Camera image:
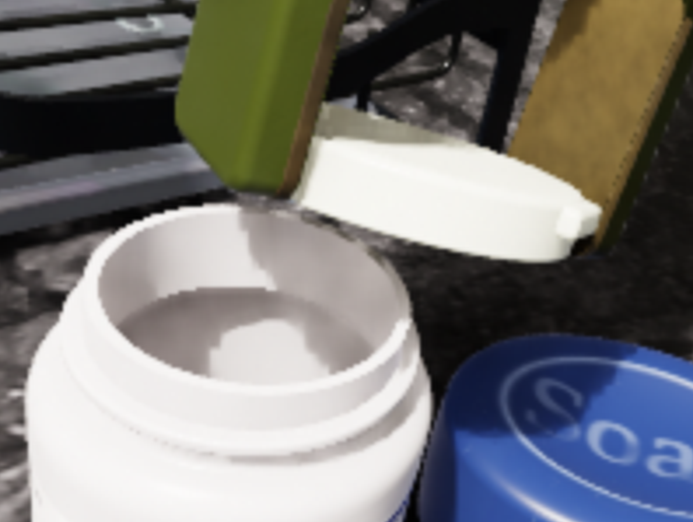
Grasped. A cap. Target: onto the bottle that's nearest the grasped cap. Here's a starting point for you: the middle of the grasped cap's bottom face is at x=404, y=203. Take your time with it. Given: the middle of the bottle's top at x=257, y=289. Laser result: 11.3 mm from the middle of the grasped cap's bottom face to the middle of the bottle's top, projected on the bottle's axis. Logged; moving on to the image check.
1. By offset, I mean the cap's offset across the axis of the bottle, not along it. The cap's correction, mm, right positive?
-15.4 mm
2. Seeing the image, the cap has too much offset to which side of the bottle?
The right
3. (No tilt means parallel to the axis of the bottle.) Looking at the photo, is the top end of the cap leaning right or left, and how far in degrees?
Right, 5°
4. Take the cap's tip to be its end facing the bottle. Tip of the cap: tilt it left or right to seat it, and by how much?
Right by 5°
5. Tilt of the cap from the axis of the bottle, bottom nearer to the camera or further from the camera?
nearer
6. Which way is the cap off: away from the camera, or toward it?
away
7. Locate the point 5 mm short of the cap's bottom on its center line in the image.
x=414, y=165
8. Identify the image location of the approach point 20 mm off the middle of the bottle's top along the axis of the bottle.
x=274, y=147
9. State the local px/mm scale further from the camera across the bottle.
5.0
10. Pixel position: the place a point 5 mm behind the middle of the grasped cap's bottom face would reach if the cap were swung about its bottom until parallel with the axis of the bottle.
x=411, y=169
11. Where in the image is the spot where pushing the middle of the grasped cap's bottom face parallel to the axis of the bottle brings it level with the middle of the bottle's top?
x=389, y=275
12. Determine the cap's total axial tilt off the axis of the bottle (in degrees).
22 degrees
